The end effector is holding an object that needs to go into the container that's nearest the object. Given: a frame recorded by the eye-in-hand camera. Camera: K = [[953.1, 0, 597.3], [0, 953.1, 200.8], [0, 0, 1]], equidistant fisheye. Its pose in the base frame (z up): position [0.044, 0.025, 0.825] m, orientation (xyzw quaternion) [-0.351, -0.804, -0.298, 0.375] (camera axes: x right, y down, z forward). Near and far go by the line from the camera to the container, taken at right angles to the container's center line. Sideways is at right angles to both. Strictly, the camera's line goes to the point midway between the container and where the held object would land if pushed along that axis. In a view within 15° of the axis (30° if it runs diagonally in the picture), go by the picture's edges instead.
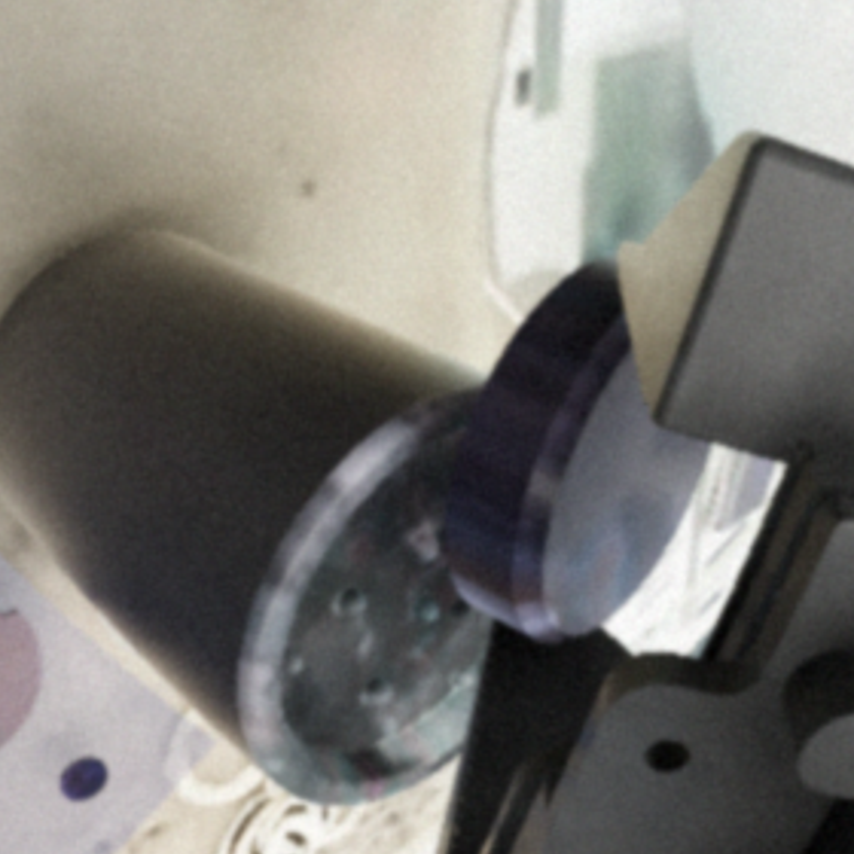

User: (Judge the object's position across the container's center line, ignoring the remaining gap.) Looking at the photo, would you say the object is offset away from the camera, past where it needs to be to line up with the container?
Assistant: Yes
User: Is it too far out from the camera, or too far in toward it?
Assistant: Too far out from the camera, 2.8 mm.
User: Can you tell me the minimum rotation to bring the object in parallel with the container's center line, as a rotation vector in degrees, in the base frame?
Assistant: [4, 1, 0]
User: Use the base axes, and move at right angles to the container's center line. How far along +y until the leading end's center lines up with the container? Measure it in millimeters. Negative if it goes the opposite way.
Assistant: -0.4
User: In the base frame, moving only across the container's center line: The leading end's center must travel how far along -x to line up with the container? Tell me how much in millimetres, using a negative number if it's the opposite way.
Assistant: -32.4
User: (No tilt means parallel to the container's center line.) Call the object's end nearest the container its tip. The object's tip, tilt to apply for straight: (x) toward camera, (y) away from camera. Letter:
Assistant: y
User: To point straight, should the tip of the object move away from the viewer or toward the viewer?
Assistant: away
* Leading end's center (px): [568, 440]
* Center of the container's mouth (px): [445, 614]
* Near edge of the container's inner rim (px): [317, 570]
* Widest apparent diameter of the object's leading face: 380 px
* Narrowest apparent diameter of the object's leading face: 168 px
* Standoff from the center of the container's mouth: 3.0 mm
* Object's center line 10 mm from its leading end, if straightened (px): [622, 463]
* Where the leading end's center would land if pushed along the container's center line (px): [552, 433]
